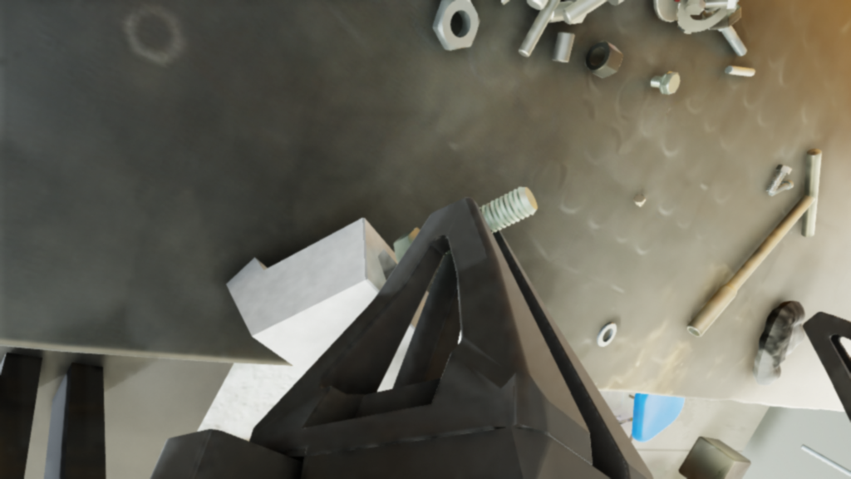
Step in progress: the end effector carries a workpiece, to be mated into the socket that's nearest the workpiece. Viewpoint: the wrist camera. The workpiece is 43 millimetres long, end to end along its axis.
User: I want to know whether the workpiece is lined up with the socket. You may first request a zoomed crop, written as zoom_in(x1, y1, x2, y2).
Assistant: zoom_in(300, 110, 570, 380)
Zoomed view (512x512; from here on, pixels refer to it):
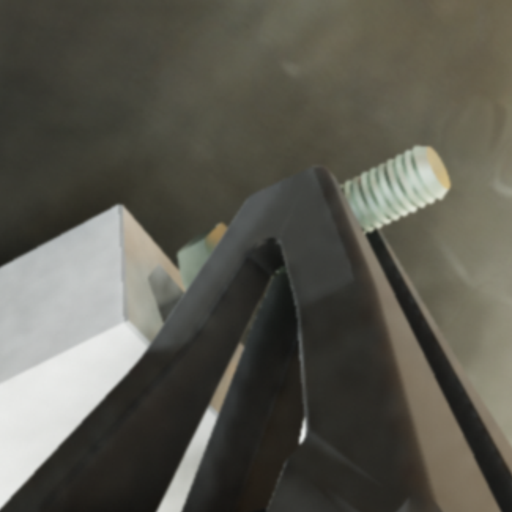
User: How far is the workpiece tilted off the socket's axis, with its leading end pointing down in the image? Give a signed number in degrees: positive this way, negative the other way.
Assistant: 0
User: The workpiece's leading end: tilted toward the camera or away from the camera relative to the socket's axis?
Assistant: away
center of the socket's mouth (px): [175, 309]
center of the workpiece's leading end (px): [204, 281]
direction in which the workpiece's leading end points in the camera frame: [-0.79, 0.40, 0.47]
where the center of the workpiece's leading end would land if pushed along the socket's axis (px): [170, 298]
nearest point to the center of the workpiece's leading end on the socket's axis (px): [209, 292]
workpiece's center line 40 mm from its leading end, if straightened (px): [428, 171]
